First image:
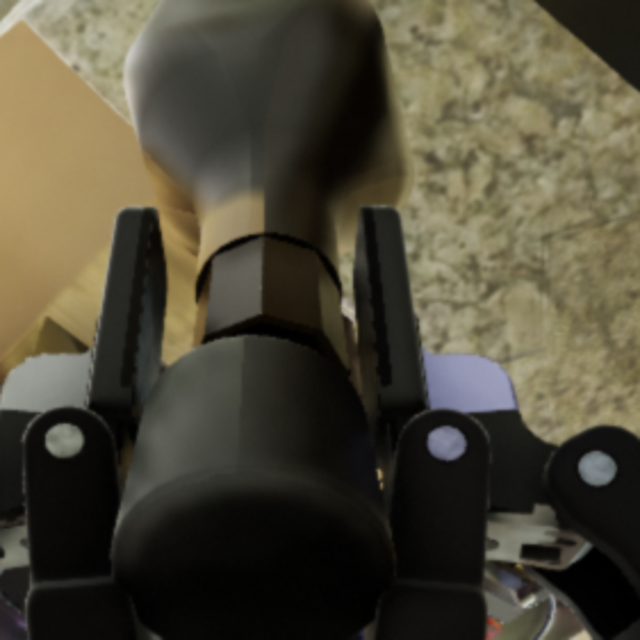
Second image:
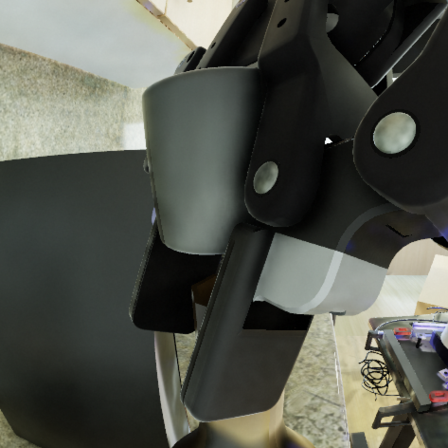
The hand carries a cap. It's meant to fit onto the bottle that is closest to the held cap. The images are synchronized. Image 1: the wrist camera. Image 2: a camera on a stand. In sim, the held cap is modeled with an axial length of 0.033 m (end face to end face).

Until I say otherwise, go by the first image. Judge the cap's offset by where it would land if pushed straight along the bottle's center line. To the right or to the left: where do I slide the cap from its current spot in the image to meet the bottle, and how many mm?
To the right, 1.8 mm
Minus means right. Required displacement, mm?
-1.8 mm
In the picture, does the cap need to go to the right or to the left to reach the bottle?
It needs to go to the right.
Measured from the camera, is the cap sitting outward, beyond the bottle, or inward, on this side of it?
Inward
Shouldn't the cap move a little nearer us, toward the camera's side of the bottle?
No
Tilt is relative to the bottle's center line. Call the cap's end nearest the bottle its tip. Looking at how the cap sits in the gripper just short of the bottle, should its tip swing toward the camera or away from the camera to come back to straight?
Its tip should swing 8° toward the camera.
